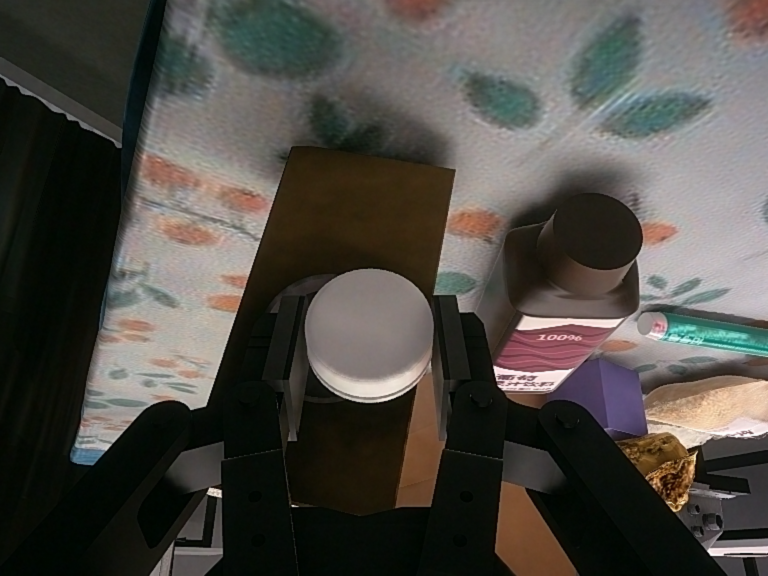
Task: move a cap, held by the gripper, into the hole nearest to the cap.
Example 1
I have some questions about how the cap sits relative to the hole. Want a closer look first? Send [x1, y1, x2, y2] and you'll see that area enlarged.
[160, 130, 490, 460]
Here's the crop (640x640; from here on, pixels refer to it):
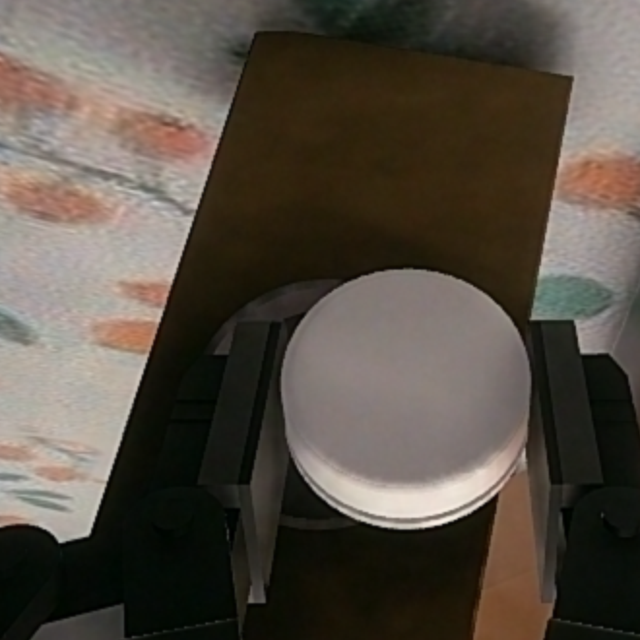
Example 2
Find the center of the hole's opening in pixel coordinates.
(323, 398)
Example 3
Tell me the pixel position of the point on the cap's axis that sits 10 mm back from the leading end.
(406, 384)
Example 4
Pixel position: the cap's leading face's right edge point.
(527, 396)
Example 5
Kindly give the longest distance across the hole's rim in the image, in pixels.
249 px
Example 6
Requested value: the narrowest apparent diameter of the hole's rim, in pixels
229 px
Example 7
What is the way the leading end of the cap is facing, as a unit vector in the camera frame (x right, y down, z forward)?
[0.00, 0.50, 0.86]
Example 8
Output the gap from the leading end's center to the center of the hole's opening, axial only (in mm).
7.0 mm
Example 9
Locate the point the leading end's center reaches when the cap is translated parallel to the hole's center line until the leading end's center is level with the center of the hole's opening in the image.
(408, 428)
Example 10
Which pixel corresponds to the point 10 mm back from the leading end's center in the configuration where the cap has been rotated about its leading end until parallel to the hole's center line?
(406, 389)
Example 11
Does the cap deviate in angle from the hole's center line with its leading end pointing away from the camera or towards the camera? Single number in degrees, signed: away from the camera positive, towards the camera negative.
-4.7
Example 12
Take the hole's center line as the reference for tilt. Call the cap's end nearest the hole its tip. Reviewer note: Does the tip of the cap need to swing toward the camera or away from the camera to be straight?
The tip needs to swing 4.7° away from the camera.
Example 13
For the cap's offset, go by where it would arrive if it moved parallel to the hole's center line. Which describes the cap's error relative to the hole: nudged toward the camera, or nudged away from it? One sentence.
It's nudged toward the camera.
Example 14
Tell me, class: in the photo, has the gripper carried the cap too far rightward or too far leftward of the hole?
It has carried it too far rightward.
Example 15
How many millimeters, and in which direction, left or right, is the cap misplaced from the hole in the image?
12.8 mm, right
